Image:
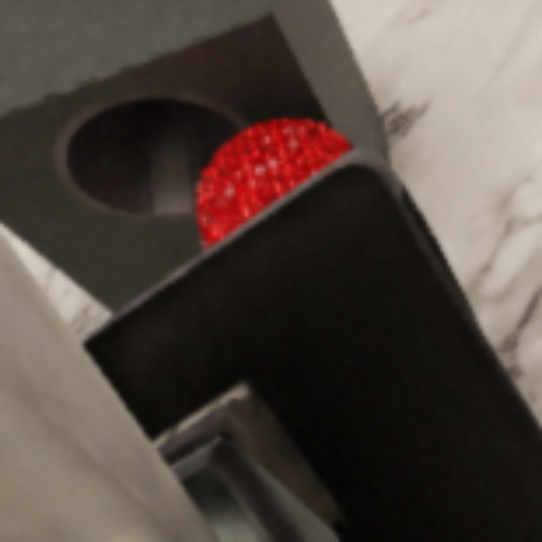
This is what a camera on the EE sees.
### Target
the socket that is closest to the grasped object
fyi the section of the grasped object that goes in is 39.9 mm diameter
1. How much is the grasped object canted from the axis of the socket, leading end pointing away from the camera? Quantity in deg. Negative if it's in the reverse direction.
18

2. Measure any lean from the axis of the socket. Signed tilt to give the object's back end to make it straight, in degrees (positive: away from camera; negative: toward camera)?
+18°

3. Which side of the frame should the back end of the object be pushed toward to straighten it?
Left

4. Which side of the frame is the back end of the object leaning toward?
Right

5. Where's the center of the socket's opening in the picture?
(159, 161)

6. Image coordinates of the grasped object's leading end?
(279, 190)

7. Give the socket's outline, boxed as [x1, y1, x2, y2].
[66, 98, 249, 215]

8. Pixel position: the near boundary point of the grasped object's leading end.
(273, 115)

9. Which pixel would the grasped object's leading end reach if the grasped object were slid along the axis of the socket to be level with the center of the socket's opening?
(273, 145)
